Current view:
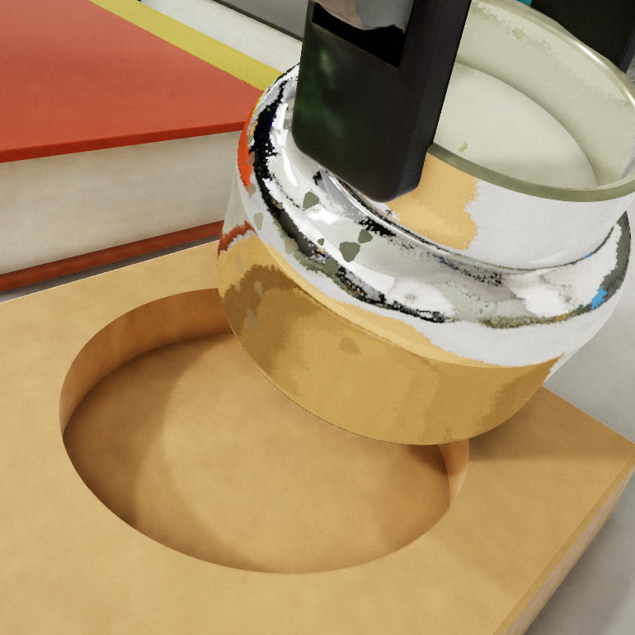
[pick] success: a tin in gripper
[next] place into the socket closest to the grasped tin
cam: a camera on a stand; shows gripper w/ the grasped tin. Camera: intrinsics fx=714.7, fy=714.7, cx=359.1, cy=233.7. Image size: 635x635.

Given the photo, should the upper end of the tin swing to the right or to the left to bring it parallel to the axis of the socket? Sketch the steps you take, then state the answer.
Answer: Lower end at (384, 293)
50 mm back along its center line: (472, 126)
If it were straight, that would be at (441, 84)
The difference has a component of 33.9 px to the right
At about 5.23 px/mm, that's 33.9 / 5.23 = 6.5 mm
Its upper end leans asin(6.5 / 50) = 7° that way, so its lower end points to the left
Answer: left

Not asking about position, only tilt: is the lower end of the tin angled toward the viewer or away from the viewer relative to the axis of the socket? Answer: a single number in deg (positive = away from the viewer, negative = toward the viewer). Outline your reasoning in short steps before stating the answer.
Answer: If it were straight, the tin would be seen about 60° from end-on
It's seen about 43° from end-on
Its upper end leans 60 - 43 = 17° toward the viewer, so its lower end points away from the viewer
Answer: +17

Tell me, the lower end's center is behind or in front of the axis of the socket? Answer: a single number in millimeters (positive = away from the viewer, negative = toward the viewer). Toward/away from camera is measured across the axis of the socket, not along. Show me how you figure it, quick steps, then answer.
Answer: Lower end at (384, 293), socket at (275, 396)
Gap along the axis ≈ 16.8 mm
Pushed straight in, it lands at (368, 351)
Its miss has a component of 65.9 px away from the viewer
Scale that way ≈ 2.75 px/mm
Offset = 65.9 / 2.75 = 24.0 mm
Answer: +24.0
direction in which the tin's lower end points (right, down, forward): [-0.30, 0.66, 0.69]
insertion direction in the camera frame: [-0.21, 0.87, 0.44]
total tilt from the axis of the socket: 19°
